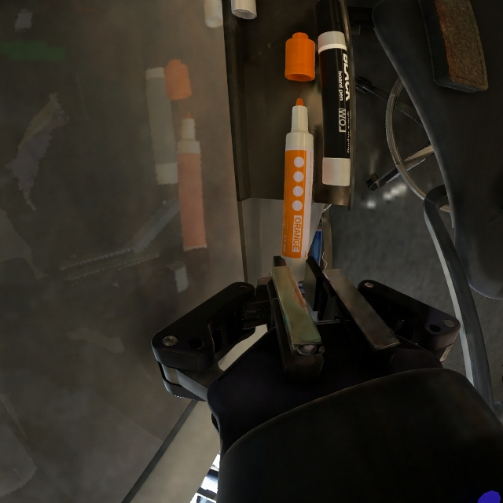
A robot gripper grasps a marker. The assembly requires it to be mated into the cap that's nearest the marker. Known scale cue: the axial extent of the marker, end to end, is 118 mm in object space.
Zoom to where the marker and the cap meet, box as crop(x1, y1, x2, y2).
crop(250, 40, 360, 150)
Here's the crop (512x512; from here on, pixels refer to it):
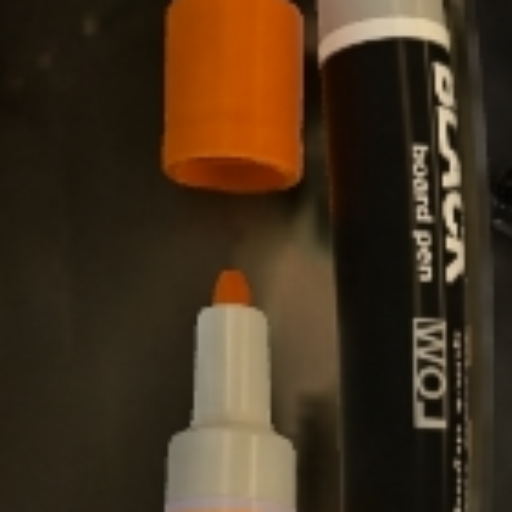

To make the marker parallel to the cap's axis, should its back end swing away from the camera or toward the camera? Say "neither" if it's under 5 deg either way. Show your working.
If it were straight, the marker would be seen about 79° from end-on
It's seen about 68° from end-on
Its back end leans 79 - 68 = 11° toward the camera, so its leading end points away from the camera
Final answer: away

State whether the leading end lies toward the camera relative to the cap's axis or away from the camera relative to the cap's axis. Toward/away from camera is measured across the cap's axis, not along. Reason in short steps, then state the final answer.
Leading end at [232, 272], cap at [231, 175]
Gap along the axis ≈ 12.4 mm
Pushed straight in, it lands at [234, 189]
Its miss has a component of 13.5 px away from the camera
Scale that way ≈ 1.92 px/mm
Offset = 13.5 / 1.92 = 7.0 mm
Final answer: away
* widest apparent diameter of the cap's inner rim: 107 px
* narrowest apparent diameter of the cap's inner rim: 28 px
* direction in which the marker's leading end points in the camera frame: [0.03, -0.97, -0.24]
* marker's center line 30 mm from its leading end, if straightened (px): [222, 482]
